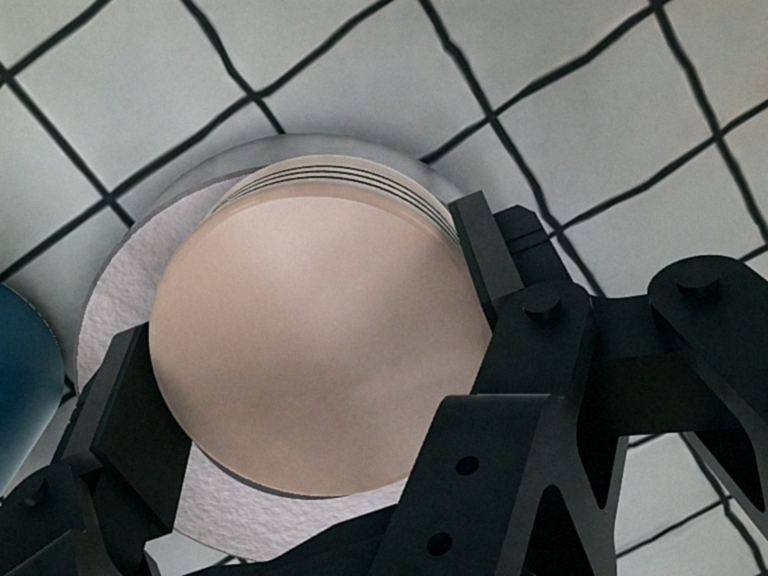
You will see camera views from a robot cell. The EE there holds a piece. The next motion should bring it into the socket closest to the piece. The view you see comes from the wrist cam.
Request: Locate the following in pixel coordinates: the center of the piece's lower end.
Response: [331, 300]
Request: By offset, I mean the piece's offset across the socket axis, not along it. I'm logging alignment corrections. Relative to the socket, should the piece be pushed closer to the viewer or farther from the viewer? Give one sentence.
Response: It should be pushed farther from the viewer.
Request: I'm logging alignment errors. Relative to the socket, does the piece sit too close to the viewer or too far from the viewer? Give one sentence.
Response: It sits too close to the viewer.
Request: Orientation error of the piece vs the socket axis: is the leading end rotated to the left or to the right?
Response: right
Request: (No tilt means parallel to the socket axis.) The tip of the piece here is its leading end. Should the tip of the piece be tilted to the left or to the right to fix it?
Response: The tip should be tilted to the left.
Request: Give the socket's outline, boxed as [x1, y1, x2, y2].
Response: [174, 266, 445, 499]
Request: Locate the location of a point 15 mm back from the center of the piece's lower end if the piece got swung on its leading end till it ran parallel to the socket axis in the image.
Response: [329, 332]
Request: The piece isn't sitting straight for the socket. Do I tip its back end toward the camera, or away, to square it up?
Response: Away
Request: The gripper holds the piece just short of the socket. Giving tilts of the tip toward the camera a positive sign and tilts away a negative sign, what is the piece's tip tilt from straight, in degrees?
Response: -3°
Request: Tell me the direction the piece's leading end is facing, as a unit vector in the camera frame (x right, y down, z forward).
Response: [0.01, -0.36, 0.93]
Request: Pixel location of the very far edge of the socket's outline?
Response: [302, 499]
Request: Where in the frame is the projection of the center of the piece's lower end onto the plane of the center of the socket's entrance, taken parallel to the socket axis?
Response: [332, 275]
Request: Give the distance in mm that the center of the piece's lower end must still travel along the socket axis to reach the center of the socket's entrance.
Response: 13.8 mm
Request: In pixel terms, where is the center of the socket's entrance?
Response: [311, 391]
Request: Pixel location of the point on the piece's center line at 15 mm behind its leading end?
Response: [325, 328]
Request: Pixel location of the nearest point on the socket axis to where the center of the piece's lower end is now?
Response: [308, 423]
